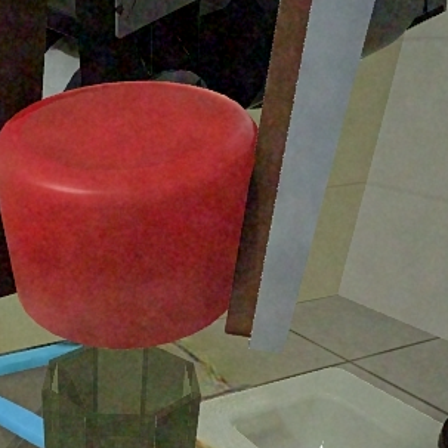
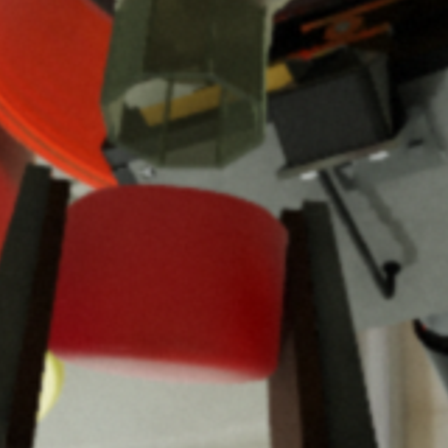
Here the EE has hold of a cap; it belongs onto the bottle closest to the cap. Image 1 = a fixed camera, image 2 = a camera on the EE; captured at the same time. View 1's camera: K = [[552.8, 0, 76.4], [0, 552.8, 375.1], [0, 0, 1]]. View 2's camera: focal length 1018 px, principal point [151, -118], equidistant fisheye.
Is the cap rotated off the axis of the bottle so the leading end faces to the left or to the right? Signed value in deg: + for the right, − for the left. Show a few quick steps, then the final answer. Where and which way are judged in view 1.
Leading end at [126, 283]
20 mm back along its center line: [122, 147]
If it were straight, that would be at [132, 133]
The difference has a component of 9.3 px to the left
At about 8.17 px/mm, that's 9.3 / 8.17 = 1.1 mm
Its back end leans asin(1.1 / 20) = 3° that way, so its leading end points to the right
=> 3

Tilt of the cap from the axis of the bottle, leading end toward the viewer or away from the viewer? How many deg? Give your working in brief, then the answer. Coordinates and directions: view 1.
If it were straight, the cap would be seen about 70° from end-on
It's seen about 53° from end-on
Its back end leans 70 - 53 = 17° toward the viewer, so its leading end points away from the viewer
=> Away, 17 degrees
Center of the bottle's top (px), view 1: [120, 375]
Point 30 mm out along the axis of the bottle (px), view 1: [128, 179]
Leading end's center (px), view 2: [177, 213]
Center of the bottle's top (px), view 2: [182, 124]
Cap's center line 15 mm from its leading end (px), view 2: [165, 316]
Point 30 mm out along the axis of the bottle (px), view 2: [166, 299]
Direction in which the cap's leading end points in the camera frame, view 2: [0.11, -0.83, 0.55]
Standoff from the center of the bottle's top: 15.7 mm
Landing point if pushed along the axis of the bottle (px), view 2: [184, 126]
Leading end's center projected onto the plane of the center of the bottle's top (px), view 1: [122, 377]
